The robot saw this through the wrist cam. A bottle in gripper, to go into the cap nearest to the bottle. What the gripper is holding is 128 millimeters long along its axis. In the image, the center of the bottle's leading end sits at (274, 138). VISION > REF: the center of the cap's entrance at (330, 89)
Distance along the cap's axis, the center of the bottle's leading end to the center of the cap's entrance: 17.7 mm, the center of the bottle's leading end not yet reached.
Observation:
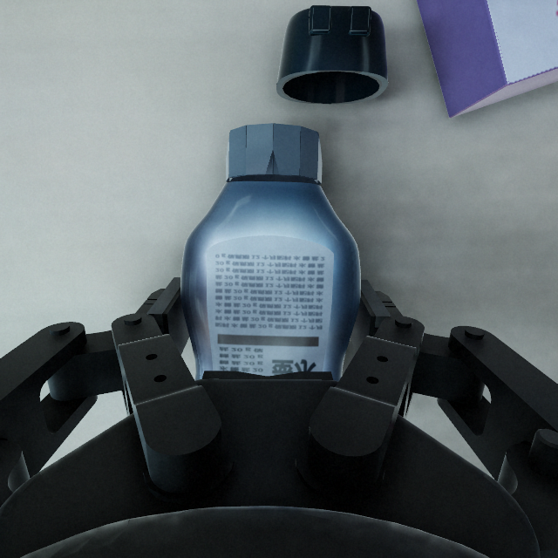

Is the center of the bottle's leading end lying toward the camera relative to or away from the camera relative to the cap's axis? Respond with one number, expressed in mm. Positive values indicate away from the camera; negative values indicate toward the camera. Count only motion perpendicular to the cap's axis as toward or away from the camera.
-3.3
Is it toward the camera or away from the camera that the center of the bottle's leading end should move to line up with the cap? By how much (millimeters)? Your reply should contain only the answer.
3.3 mm away
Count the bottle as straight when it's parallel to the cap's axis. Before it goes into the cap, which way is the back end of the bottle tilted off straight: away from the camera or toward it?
The back end is tilted 4.7° toward the camera.
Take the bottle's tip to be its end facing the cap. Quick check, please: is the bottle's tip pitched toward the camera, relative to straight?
No
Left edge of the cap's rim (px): (282, 89)
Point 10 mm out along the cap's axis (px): (329, 118)
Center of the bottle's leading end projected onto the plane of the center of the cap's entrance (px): (275, 86)
